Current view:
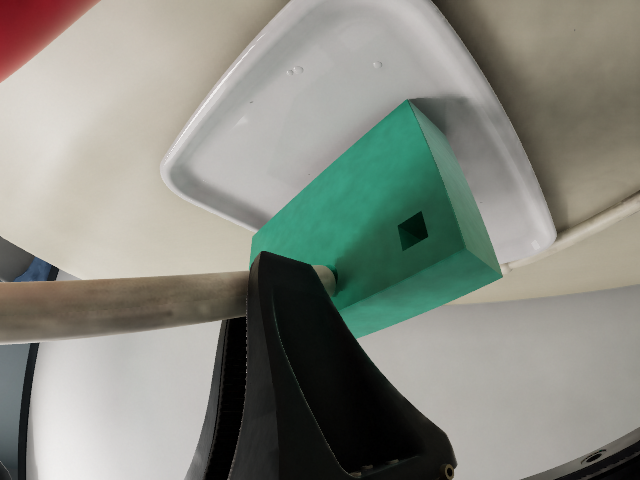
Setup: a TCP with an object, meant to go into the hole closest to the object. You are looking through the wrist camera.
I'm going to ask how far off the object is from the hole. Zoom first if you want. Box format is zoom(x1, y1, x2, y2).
zoom(220, 190, 390, 360)
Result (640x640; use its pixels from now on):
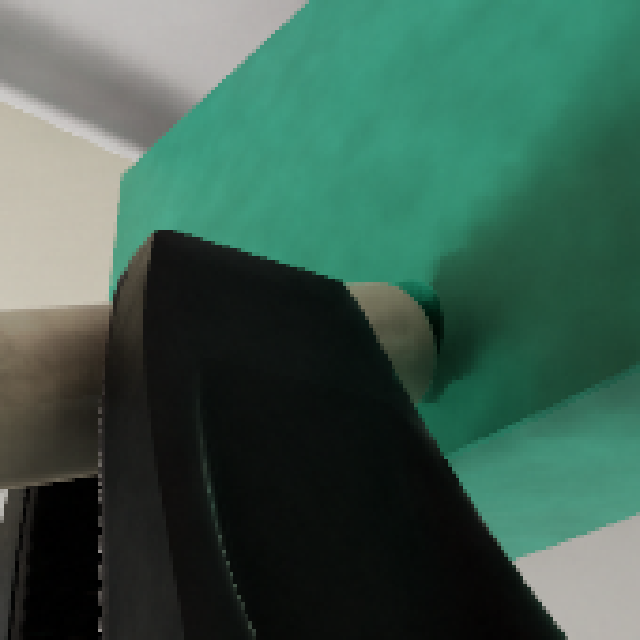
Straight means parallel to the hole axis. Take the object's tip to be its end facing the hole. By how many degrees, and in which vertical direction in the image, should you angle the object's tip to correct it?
18.4° down
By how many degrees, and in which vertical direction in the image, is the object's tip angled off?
18.4° up
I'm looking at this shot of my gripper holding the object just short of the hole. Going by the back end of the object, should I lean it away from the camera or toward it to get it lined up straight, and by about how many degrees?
Away from the camera, 14.6°
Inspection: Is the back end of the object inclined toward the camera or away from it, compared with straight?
The back end is inclined 14.6° toward the camera.
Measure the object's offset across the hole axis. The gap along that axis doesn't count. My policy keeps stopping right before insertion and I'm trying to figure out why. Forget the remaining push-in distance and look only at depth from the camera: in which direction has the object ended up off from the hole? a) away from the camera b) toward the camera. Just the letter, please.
b
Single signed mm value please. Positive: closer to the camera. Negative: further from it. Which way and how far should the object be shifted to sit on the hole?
-3.2
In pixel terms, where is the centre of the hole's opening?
(397, 345)
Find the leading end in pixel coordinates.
(394, 348)
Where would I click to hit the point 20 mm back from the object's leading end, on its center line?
(253, 368)
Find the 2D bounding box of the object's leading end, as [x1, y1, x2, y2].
[348, 284, 444, 412]
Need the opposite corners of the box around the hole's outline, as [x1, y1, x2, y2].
[354, 280, 443, 412]
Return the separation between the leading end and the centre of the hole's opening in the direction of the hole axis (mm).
2.5
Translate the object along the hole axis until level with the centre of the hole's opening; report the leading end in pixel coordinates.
(412, 354)
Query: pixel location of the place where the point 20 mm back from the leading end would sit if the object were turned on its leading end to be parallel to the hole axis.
(239, 292)
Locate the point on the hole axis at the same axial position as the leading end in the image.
(379, 339)
